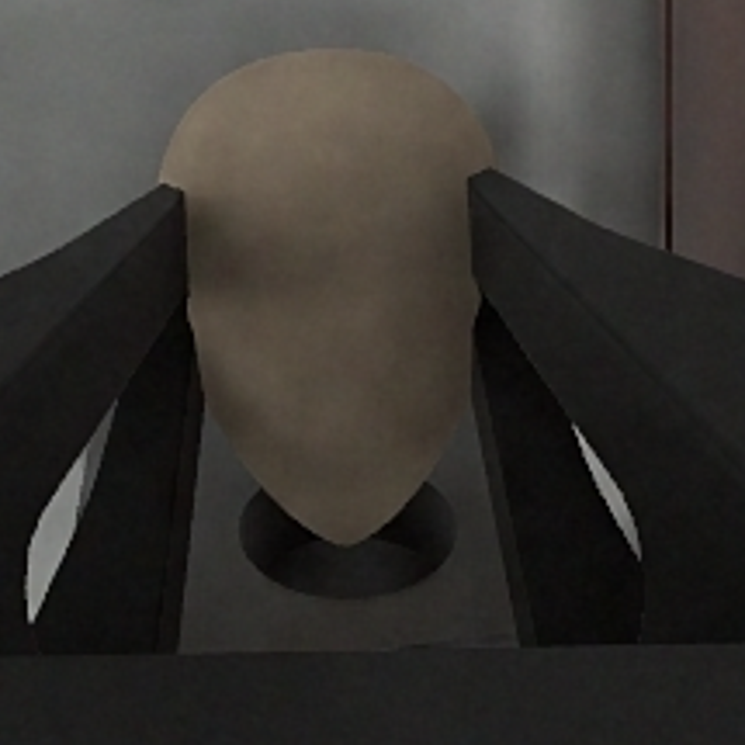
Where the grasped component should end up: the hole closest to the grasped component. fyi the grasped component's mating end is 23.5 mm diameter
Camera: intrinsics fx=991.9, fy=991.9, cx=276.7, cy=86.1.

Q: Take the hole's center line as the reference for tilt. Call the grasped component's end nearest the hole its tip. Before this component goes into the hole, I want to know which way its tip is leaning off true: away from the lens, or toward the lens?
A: Toward the lens

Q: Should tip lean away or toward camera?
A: away

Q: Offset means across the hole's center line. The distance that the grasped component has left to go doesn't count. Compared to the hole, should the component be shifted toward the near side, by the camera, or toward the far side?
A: Toward the far side, 6 mm.

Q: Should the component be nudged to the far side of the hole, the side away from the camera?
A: Yes

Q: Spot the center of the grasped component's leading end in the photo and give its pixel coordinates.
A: (345, 544)

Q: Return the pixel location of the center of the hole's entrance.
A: (346, 522)

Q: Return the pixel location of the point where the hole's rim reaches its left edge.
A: (238, 524)

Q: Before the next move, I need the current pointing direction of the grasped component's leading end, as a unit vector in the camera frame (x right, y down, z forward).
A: [0.05, 1.00, 0.02]

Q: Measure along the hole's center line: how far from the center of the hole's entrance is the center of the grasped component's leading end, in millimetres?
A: 1 mm

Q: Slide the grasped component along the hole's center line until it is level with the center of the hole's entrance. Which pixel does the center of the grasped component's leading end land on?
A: (346, 553)

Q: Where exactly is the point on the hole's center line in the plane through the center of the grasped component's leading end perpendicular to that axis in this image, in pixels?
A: (346, 513)
